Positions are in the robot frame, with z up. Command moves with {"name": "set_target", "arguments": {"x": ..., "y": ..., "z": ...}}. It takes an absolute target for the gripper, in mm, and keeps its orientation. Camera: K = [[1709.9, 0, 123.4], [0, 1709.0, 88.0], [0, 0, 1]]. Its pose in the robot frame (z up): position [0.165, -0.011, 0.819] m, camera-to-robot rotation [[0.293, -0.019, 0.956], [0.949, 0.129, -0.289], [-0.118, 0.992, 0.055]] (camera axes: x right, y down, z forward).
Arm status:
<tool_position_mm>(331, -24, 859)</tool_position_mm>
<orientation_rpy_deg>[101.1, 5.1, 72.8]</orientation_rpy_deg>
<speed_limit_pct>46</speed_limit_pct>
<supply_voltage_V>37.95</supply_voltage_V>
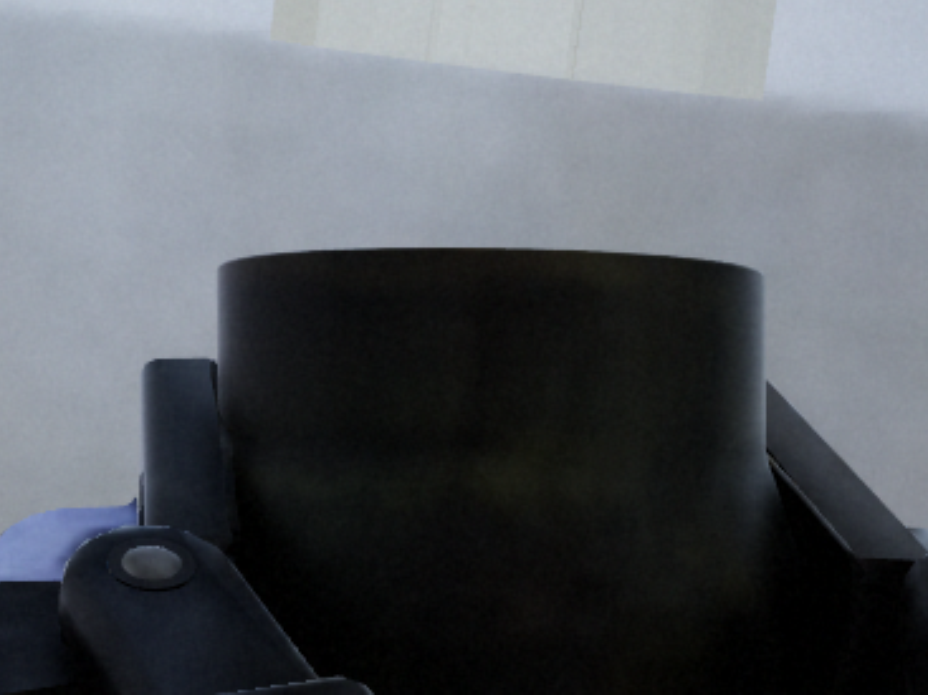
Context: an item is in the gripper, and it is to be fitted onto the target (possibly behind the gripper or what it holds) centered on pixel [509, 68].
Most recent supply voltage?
37.95 V
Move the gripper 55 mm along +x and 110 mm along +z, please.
{"name": "set_target", "arguments": {"x": 386, "y": -24, "z": 969}}
